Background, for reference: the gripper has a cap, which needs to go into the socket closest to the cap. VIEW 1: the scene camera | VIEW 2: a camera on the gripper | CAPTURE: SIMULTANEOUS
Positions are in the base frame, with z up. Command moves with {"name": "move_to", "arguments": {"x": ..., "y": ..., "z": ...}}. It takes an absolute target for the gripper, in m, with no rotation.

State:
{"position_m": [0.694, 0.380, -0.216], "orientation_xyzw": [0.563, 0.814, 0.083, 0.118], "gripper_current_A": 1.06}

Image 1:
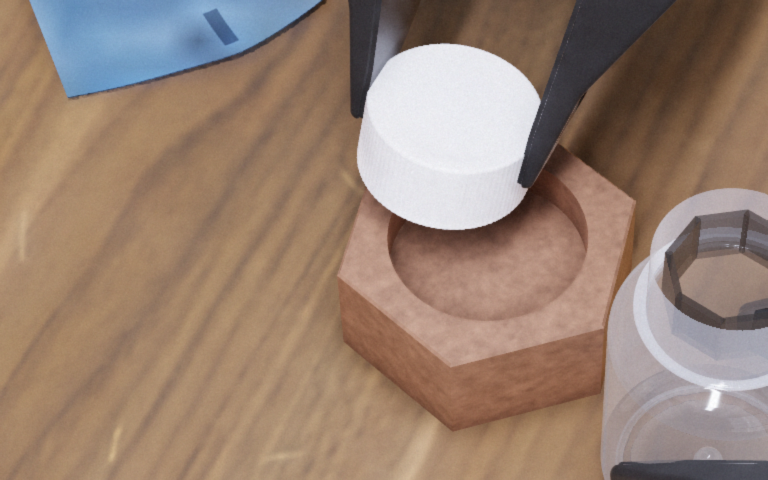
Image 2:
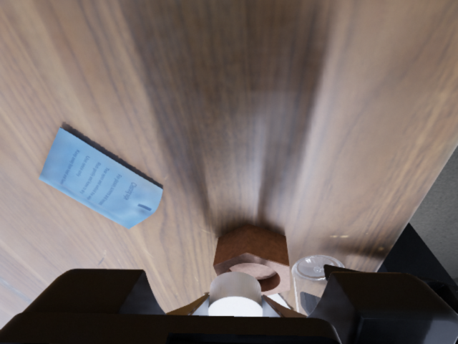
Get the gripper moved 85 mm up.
{"name": "move_to", "arguments": {"x": 0.694, "y": 0.380, "z": -0.131}}
